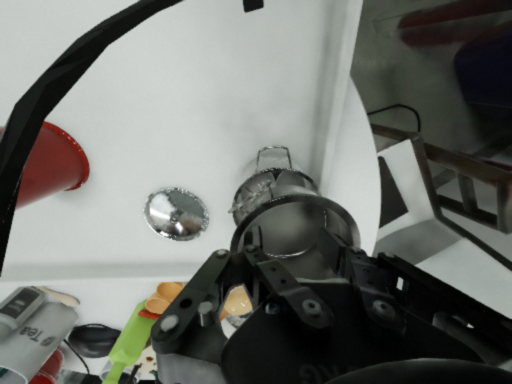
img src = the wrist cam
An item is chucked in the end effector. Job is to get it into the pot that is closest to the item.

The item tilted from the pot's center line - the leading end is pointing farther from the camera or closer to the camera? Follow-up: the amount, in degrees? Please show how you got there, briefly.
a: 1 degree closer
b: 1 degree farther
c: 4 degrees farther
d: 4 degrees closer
If it were straight, the item would be seen about 37° from end-on
It's seen about 33° from end-on
Its tail end leans 37 - 33 = 4° closer to the camera, so its leading end points farther from the camera
Answer: c

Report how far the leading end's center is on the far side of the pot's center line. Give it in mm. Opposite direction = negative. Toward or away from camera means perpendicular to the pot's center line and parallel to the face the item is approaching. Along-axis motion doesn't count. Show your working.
Leading end at [285, 223], pot at [277, 211]
Gap along the axis ≈ 13.9 mm
Pushed straight in, it lands at [283, 216]
Its miss has a component of 5.8 px farther from the camera
Scale that way ≈ 0.79 px/mm
Offset = 5.8 / 0.79 = 7.3 mm
Answer: +7.3
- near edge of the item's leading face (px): [275, 186]
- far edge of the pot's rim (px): [286, 243]
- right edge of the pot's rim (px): [320, 201]
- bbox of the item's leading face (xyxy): [244, 185, 326, 256]
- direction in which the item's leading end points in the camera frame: [-0.02, -0.37, 0.93]
